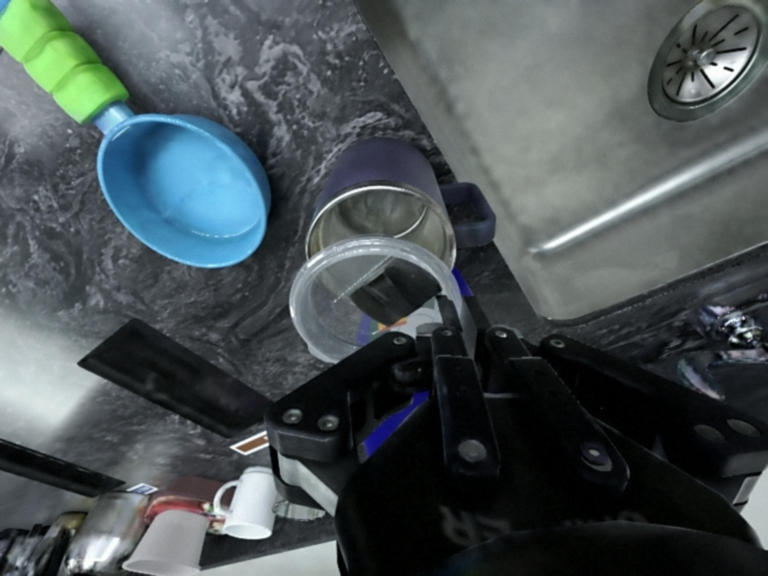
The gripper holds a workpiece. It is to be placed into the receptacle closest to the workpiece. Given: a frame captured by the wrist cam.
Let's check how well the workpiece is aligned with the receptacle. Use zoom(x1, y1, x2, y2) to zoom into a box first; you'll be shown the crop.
zoom(260, 170, 500, 410)
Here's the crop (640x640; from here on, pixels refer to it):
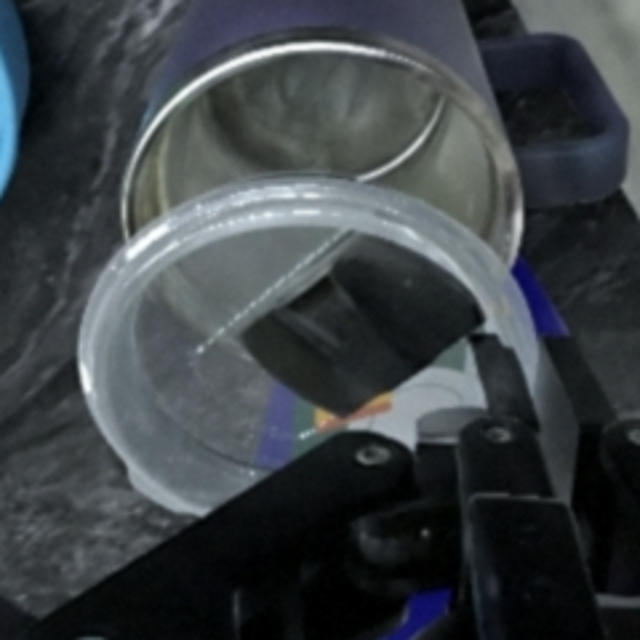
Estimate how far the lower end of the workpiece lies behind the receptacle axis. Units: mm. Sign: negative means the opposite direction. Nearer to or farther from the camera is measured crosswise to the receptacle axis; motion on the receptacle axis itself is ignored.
+8.8
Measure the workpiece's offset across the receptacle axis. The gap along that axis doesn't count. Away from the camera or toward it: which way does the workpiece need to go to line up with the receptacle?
toward
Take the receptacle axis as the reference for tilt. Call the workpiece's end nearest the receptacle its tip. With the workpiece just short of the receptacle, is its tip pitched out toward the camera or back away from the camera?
Back away from the camera
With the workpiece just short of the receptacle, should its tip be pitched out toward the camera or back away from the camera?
Out toward the camera
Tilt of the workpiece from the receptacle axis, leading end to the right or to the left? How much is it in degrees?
Right, 0.1 deg
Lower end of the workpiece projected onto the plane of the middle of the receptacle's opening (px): [313, 267]
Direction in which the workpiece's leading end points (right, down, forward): [0.01, -0.60, 0.80]
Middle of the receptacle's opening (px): [321, 235]
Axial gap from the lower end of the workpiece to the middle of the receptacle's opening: 25.0 mm
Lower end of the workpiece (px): [310, 337]
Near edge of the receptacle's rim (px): [328, 55]
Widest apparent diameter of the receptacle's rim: 373 px
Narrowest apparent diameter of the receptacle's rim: 312 px
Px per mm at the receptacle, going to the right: 4.5
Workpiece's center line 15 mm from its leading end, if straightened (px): [308, 386]
